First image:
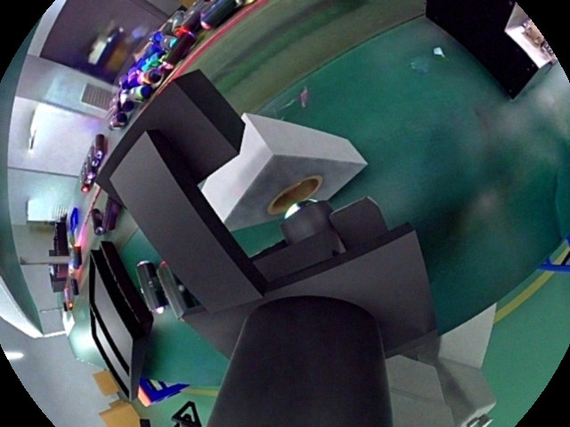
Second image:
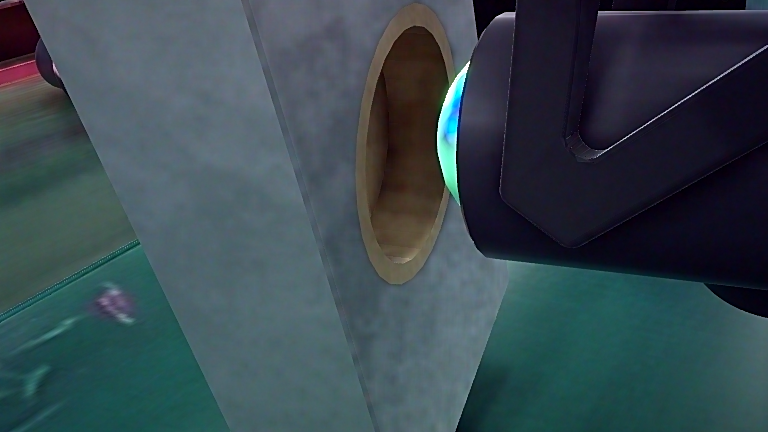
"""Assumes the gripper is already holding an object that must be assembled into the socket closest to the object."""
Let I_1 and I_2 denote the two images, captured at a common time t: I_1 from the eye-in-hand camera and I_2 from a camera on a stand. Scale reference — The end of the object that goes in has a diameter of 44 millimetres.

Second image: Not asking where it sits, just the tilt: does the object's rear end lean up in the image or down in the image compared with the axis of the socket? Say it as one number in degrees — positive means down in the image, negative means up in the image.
-1.0

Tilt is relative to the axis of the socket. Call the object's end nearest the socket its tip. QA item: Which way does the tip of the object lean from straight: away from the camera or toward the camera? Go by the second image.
The tip leans 4.0° away from the camera.

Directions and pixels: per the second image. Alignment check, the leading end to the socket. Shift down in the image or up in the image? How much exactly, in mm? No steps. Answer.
Down, 2.7 mm

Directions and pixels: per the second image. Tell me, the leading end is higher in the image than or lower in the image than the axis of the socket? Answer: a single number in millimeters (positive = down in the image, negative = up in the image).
-2.7

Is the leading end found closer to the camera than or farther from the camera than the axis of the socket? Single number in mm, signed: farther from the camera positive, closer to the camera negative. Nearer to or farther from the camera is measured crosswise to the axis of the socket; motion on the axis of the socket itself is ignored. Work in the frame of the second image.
-2.2

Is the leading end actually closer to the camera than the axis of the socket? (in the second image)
Yes
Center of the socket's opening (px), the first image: (295, 196)
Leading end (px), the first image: (297, 203)
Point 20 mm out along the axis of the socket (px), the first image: (308, 216)
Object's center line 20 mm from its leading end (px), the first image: (309, 225)
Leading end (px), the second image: (446, 134)
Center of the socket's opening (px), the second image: (413, 146)
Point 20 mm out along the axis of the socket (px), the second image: (515, 154)
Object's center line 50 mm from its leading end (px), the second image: (733, 149)
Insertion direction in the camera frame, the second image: [-0.92, -0.10, 0.37]
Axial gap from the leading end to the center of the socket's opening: 7.2 mm
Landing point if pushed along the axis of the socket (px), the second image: (410, 131)
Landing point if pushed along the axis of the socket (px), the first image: (293, 196)
